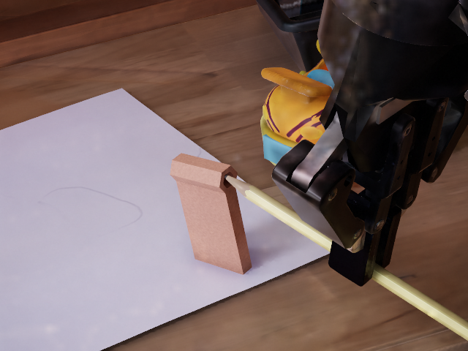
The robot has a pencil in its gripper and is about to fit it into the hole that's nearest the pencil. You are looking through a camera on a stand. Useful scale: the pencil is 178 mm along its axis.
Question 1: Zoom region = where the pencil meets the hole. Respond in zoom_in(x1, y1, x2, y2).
zoom_in(180, 130, 280, 230)
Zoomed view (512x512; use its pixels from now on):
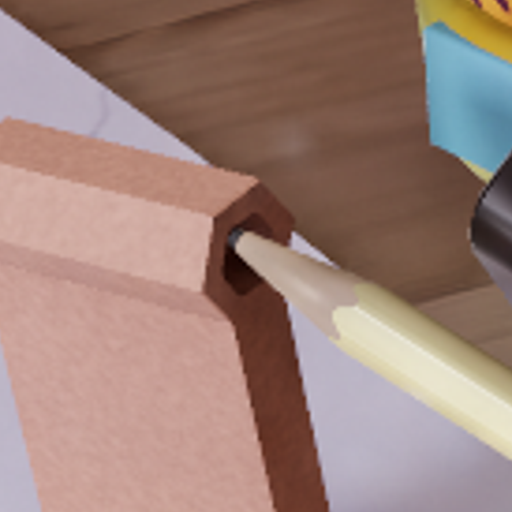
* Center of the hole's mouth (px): x=248, y=254
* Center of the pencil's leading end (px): x=231, y=234
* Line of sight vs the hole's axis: 53 deg
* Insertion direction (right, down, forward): [-0.77, -0.19, 0.61]
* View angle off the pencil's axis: 63 deg
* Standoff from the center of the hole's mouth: 1.5 mm
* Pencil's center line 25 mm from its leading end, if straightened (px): x=430, y=285
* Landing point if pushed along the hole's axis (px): x=219, y=231

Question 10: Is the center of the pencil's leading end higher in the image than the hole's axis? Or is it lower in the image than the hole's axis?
Higher

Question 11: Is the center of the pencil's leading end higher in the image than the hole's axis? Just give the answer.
Yes

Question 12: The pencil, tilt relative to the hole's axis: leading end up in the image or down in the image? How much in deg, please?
Up, 16 deg

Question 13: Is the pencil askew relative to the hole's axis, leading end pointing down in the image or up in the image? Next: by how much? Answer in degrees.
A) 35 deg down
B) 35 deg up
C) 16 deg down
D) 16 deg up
D

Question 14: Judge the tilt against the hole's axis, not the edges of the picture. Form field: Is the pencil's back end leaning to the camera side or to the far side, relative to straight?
The back end leans 10° to the far side.

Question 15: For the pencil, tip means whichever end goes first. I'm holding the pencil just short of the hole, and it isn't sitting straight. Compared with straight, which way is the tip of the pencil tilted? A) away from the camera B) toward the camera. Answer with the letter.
B

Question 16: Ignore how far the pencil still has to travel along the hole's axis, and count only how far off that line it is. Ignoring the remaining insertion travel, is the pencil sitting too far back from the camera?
No.

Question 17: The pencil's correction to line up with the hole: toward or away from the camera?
Away
